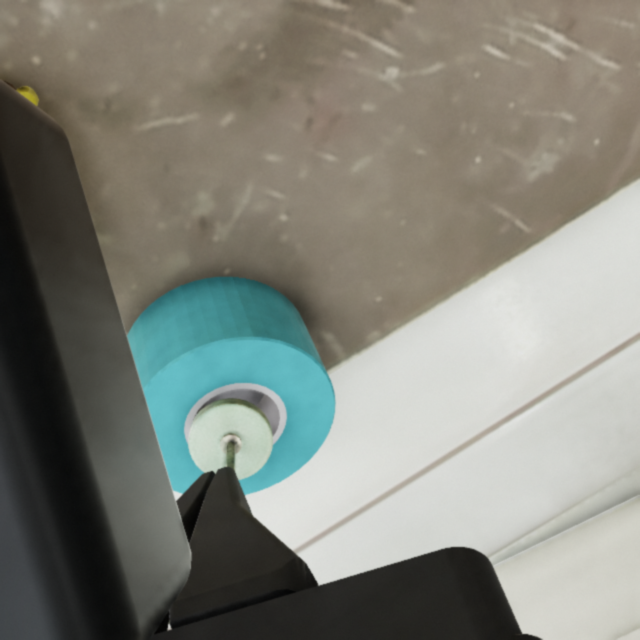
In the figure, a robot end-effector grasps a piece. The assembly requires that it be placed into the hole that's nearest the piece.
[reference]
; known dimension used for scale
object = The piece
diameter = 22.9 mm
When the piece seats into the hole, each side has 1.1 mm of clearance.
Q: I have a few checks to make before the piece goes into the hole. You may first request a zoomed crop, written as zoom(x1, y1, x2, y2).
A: zoom(160, 340, 330, 510)
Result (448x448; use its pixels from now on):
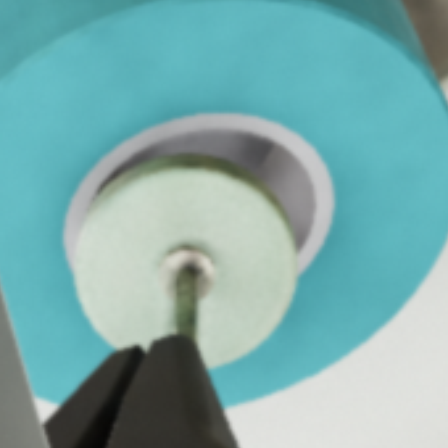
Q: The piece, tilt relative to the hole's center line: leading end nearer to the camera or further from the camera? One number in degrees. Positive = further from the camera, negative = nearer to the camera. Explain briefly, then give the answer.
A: Leading end at (186, 253)
10 mm back along its center line: (186, 293)
If it were straight, that would be at (204, 319)
The difference has a component of 25.1 px nearer to the camera
At about 7.17 px/mm, that's 25.1 / 7.17 = 3.5 mm
Its back end leans asin(3.5 / 10) = 20° that way, so its leading end points further from the camera
So: +20
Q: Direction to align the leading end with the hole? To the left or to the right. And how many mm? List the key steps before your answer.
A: Leading end at (186, 253), hole at (201, 222)
Gap along the axis ≈ 4.5 mm
Pushed straight in, it lands at (179, 225)
Its miss has a component of 22.1 px to the left
Scale that way ≈ 9.44 px/mm
Offset = 22.1 / 9.44 = 2.3 mm
So: 2.3 mm right
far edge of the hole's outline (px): (223, 304)
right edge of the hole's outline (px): (314, 189)
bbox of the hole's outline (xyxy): [83, 129, 315, 309]
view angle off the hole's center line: 42°
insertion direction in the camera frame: [-0.27, -0.54, 0.80]
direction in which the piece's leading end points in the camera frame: [-0.11, -0.25, 0.96]
